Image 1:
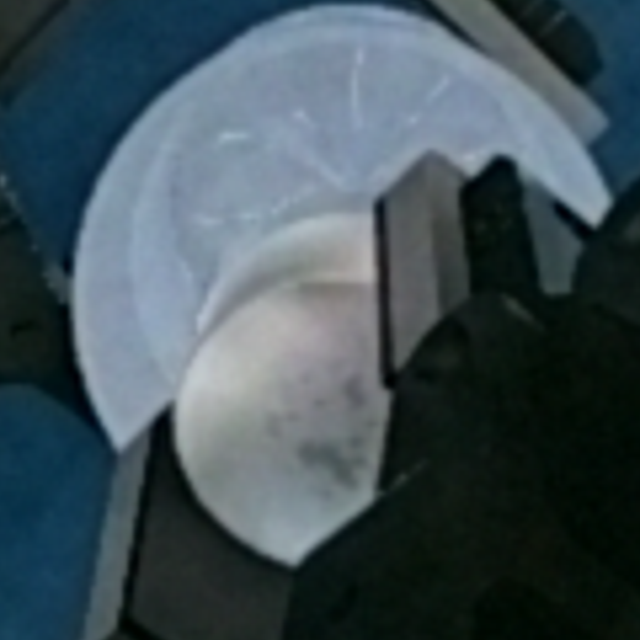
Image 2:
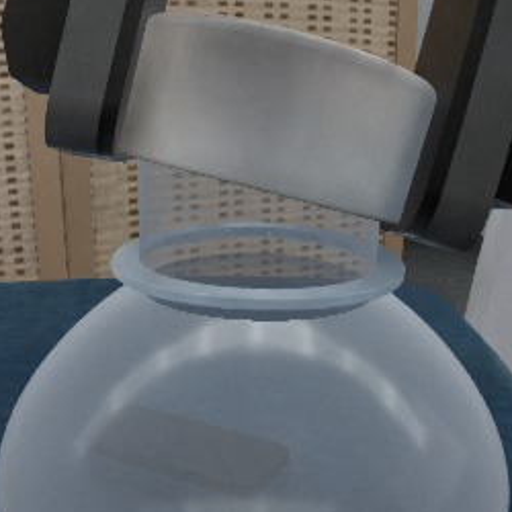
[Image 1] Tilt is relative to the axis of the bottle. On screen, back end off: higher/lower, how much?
Lower, 15°

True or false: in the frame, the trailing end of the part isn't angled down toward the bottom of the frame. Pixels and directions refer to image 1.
False

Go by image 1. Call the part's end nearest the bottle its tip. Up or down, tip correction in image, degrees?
Down 15°

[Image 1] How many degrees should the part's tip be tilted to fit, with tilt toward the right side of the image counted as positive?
-4°

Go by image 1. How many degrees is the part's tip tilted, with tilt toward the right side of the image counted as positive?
4°
